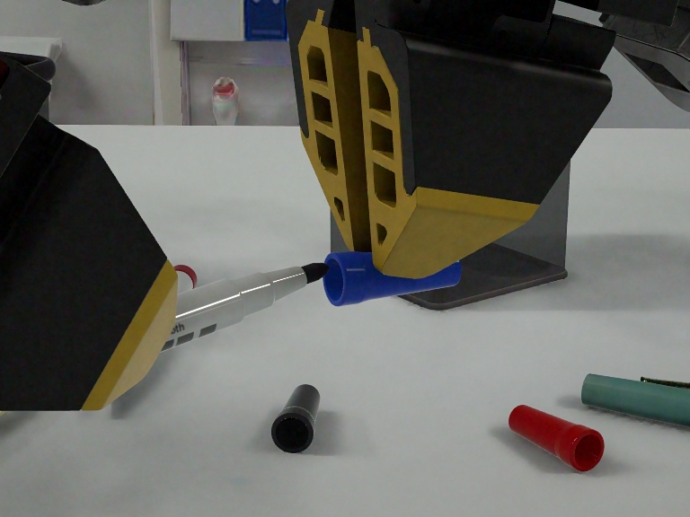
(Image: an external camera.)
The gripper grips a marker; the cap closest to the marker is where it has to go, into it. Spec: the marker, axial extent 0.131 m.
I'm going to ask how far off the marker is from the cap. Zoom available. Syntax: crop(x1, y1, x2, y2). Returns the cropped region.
crop(210, 150, 390, 330)
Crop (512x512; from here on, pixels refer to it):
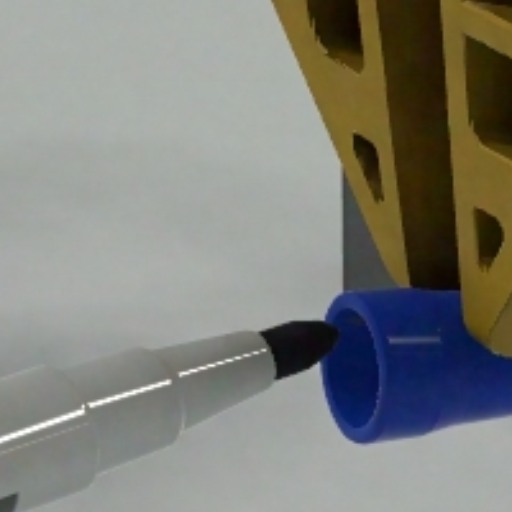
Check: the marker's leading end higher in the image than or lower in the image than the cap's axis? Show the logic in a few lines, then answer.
Leading end at (336, 332), cap at (351, 368)
Gap along the axis ≈ 2.7 mm
Pushed straight in, it lands at (363, 329)
Its miss has a component of 37.3 px toward the top of the picture
Scale that way ≈ 11.19 px/mm
Offset = 37.3 / 11.19 = 3.3 mm
Answer: Higher
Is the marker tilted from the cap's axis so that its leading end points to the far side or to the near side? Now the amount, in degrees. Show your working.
If it were straight, the marker would be seen about 65° from end-on
It's seen about 58° from end-on
Its back end leans 65 - 58 = 7° to the near side, so its leading end points to the far side
Answer: 7 degrees to the far side
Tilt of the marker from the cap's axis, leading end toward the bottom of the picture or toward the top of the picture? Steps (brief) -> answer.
Leading end at (336, 332)
30 mm back along its center line: (53, 431)
If it were straight, that would be at (19, 363)
The difference has a component of 70.5 px toward the bottom of the picture
At about 11.7 px/mm, that's 70.5 / 11.7 = 6.0 mm
Its back end leans asin(6.0 / 30) = 12° that way, so its leading end points toward the top of the picture
Answer: Up
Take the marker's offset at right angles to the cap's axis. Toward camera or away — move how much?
3.4 mm away from the camera.
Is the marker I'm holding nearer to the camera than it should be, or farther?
It's nearer than it should be.
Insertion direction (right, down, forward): [0.90, -0.09, 0.43]
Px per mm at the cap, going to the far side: 4.8
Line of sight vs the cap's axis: 65 degrees
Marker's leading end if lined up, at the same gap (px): (324, 371)
